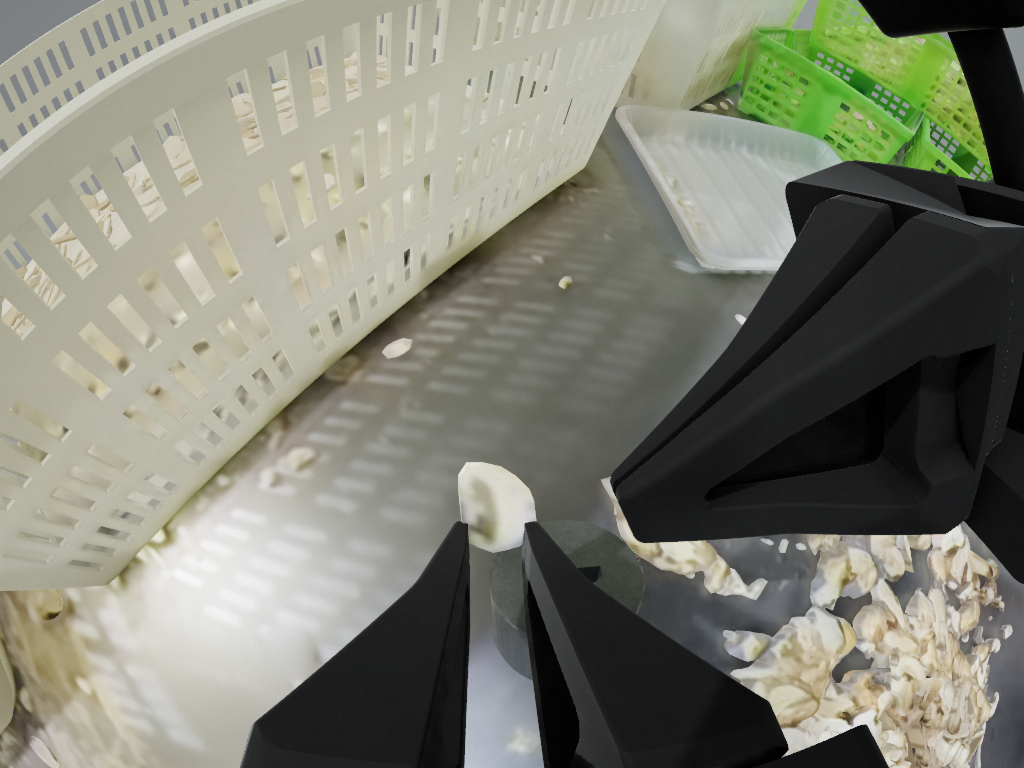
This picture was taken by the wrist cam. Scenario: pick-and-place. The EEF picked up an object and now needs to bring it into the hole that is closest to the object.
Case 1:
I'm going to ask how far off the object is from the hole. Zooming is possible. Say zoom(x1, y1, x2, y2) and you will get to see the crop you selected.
zoom(310, 360, 660, 710)
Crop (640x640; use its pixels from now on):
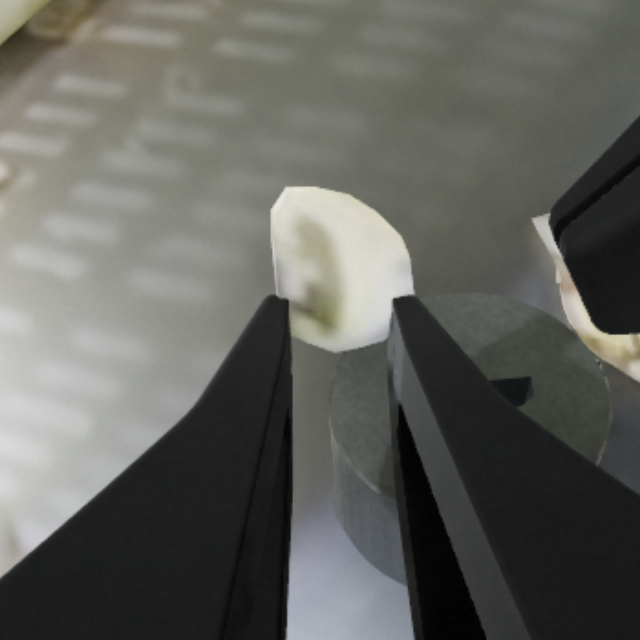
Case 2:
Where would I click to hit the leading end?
(356, 345)
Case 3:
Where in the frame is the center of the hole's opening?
(472, 396)
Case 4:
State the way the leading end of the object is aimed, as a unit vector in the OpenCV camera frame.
[0.12, 0.82, 0.57]
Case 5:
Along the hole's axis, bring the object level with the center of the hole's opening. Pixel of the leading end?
(359, 451)
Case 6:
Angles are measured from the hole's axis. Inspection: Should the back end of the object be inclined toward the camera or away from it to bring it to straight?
The back end should be inclined 3° away from the camera.
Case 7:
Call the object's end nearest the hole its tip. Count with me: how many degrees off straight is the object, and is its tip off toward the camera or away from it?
3 degrees, away from the camera.
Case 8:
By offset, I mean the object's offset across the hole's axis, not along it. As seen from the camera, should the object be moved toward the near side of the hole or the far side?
far
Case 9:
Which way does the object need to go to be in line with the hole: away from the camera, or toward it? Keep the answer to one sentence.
It needs to go away from the camera.
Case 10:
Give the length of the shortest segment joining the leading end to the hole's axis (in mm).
22 mm
